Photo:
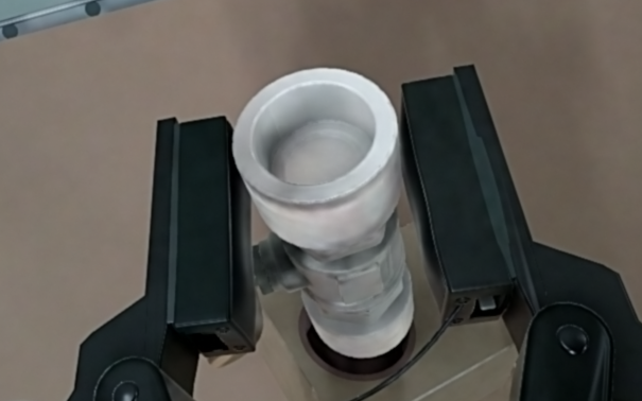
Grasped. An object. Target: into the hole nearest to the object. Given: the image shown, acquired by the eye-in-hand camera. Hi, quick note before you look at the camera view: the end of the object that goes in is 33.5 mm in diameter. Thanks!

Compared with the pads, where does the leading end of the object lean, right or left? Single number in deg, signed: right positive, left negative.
+1

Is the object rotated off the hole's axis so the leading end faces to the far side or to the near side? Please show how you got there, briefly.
Leading end at (361, 307)
50 mm back along its center line: (343, 240)
If it were straight, that would be at (379, 199)
The difference has a component of 39.1 px to the near side
At about 2.66 px/mm, that's 39.1 / 2.66 = 14.7 mm
Its tail end leans asin(14.7 / 50) = 17° that way, so its leading end points to the far side
Final answer: far side

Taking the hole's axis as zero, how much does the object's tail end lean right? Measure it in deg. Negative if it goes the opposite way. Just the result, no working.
-9

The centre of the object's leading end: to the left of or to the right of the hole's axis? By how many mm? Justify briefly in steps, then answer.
Leading end at (361, 307), hole at (356, 327)
Gap along the axis ≈ 12.4 mm
Pushed straight in, it lands at (357, 328)
Its miss has a component of 1.3 px right
Scale that way ≈ 2.95 px/mm
Offset = 1.3 / 2.95 = 0.4 mm
Final answer: right, 0.4 mm
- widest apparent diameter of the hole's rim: 106 px
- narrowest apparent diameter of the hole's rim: 88 px
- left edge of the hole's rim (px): (305, 316)
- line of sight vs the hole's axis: 35°
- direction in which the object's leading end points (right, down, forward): [0.20, 0.55, 0.81]
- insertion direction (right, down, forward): [-0.02, 0.75, 0.66]
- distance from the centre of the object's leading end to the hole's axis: 0.7 mm
